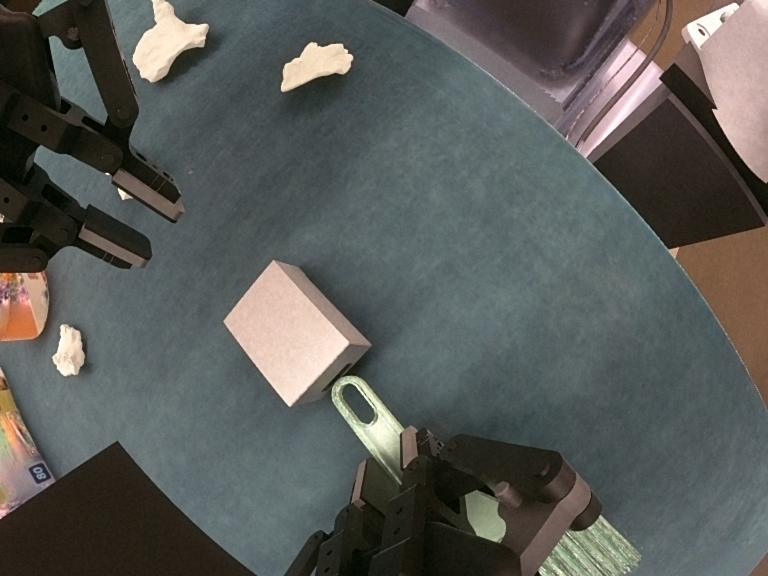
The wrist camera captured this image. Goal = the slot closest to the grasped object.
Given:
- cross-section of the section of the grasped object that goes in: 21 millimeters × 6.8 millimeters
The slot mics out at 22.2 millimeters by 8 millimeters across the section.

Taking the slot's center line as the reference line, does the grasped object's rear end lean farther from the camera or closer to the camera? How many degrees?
1 degree closer
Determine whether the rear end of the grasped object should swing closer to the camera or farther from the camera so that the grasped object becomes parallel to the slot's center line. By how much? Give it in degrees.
1 degree farther
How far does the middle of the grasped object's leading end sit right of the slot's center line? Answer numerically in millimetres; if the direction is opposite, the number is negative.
0.4
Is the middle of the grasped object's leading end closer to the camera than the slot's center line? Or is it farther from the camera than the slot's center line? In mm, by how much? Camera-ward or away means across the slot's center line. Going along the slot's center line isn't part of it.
Can't tell exactly from this view: somewhere between 0.0 mm and 11.0 mm farther. A closer look or another angle would help.
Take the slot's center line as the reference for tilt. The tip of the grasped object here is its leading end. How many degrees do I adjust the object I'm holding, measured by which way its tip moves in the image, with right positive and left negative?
-6°
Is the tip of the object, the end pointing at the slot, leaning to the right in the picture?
Yes
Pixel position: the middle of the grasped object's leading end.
(339, 379)
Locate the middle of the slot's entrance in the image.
(336, 377)
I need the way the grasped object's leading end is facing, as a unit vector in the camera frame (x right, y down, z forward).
[-0.62, -0.71, 0.34]
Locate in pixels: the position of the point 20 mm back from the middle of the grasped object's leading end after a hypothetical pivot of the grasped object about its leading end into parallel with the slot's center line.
(364, 406)
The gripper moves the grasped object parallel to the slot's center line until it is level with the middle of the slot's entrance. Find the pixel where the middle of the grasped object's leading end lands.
(337, 378)
